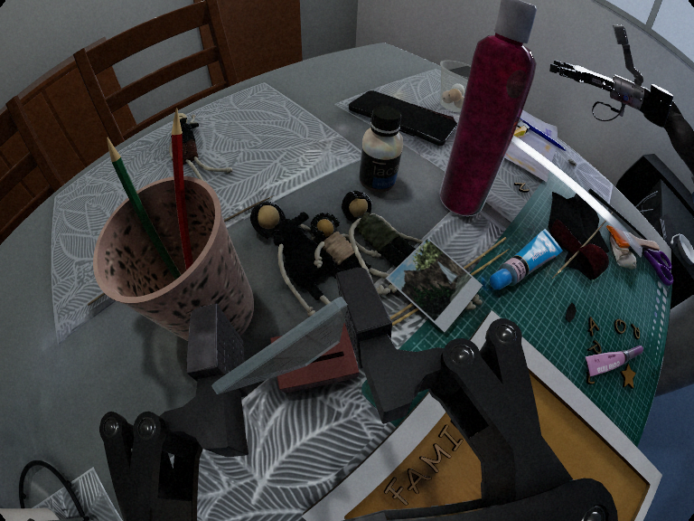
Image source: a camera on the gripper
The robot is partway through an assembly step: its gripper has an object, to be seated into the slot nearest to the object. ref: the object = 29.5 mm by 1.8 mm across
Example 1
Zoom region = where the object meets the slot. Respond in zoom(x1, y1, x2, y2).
zoom(270, 260, 390, 380)
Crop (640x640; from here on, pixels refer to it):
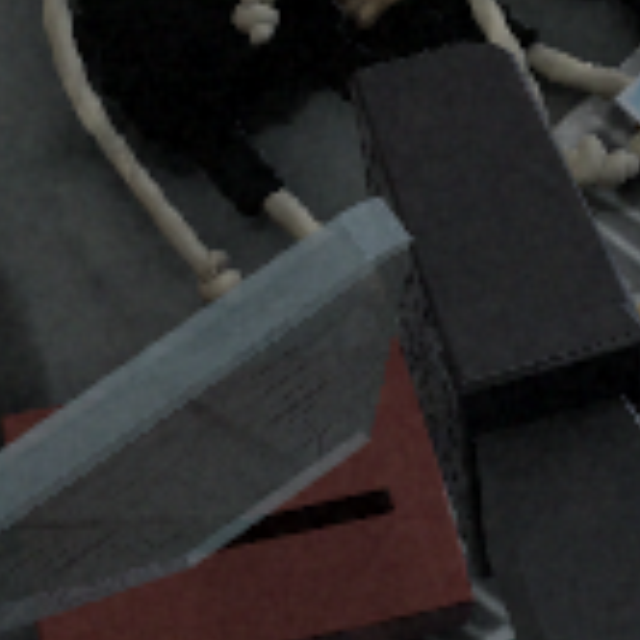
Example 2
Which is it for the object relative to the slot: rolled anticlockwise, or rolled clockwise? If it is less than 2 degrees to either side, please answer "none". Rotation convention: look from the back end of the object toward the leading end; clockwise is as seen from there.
anticlockwise
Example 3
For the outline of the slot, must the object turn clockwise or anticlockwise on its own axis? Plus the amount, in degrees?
clockwise, 23 degrees
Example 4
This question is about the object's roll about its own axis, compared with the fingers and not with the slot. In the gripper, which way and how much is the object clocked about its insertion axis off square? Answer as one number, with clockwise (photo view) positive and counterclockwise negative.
-21°
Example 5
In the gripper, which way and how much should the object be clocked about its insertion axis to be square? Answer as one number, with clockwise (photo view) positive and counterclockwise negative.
21°
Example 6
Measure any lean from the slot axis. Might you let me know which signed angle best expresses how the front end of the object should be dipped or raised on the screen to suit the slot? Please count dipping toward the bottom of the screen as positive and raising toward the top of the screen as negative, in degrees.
+13°
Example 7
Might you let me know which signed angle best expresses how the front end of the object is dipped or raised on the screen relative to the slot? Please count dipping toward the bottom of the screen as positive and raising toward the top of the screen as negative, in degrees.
-13°
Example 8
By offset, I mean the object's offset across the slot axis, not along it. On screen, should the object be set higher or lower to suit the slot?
lower
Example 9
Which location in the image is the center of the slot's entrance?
[281, 524]
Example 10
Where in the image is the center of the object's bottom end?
[277, 498]
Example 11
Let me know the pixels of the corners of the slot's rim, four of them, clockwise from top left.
[168, 534], [388, 487], [395, 511], [173, 559]
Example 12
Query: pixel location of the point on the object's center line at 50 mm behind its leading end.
[254, 496]
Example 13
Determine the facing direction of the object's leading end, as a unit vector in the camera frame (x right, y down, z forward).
[-0.03, 0.31, 0.95]
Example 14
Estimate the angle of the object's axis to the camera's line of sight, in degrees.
3 degrees
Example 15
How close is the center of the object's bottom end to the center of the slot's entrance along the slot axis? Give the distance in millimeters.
Can't tell exactly from nearly end-on: roughly 0 to 18 mm. A side view would settle it.
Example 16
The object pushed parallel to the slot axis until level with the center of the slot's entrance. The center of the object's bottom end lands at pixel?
[279, 507]
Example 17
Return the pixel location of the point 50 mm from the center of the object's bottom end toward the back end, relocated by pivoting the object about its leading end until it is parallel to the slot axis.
[256, 391]
